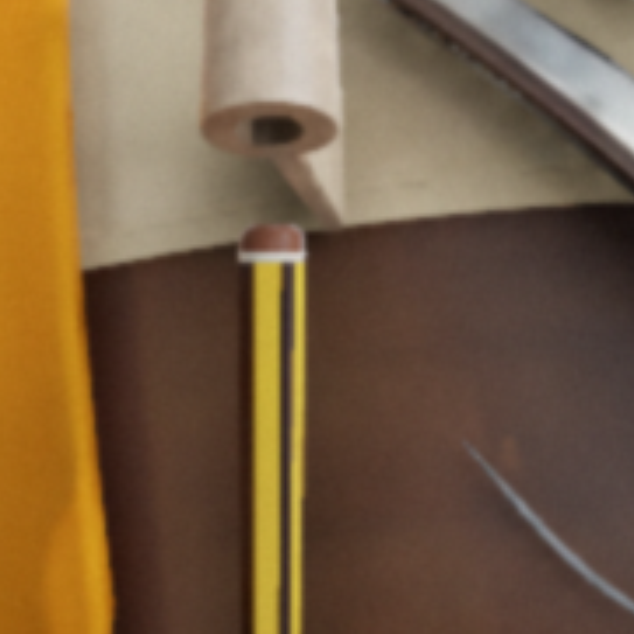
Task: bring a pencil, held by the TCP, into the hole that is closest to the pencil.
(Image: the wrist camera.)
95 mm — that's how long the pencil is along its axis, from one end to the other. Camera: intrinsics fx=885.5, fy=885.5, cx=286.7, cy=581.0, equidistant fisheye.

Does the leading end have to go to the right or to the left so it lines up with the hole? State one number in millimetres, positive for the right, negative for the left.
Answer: -0.3
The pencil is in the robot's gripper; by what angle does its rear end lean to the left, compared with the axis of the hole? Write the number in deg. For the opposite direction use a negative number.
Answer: 0
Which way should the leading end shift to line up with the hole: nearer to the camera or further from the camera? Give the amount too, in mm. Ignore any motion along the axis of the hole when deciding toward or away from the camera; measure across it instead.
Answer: 5.0 mm further
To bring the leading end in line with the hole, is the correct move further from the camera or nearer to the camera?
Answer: further
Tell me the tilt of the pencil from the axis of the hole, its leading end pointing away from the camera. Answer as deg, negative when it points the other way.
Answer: -19
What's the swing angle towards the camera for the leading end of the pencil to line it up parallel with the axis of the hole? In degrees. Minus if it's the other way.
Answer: -19
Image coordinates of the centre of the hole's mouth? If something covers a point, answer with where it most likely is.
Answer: (269, 131)
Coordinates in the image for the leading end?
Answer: (272, 223)
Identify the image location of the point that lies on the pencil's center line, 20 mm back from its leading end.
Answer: (271, 410)
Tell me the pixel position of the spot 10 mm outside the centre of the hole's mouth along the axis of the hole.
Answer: (269, 212)
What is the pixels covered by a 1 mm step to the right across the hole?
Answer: 9.0
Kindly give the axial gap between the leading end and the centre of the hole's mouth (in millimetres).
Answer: 13.2
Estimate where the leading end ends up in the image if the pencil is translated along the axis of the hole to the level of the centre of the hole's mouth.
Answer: (272, 112)
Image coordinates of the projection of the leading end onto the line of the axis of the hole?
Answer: (269, 238)
